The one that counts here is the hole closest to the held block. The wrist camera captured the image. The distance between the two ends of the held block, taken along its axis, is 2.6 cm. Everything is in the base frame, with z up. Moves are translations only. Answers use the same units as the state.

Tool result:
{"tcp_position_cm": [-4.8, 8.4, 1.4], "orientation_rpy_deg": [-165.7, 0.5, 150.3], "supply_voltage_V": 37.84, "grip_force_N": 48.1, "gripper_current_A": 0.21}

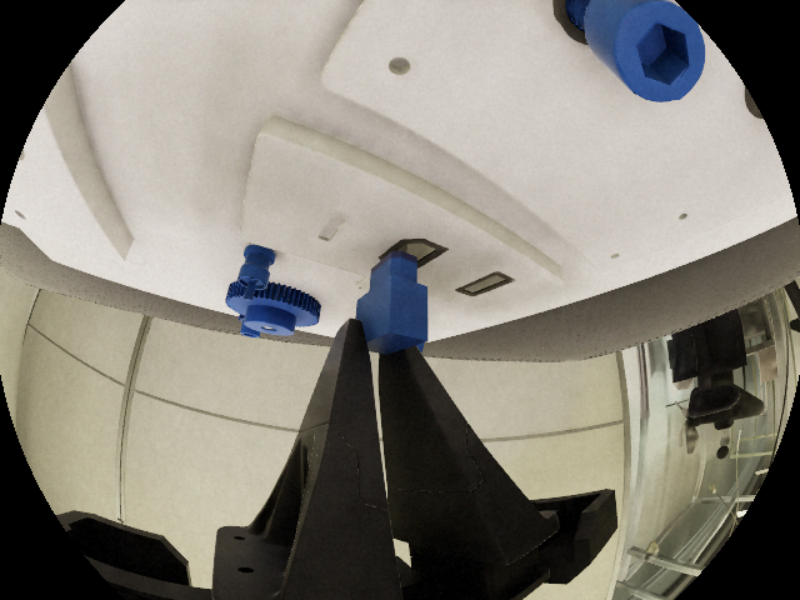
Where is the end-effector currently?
[-4.8, 8.4, 1.4]
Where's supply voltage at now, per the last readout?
37.84 V
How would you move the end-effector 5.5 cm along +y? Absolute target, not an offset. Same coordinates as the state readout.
[-4.8, 13.9, 1.4]
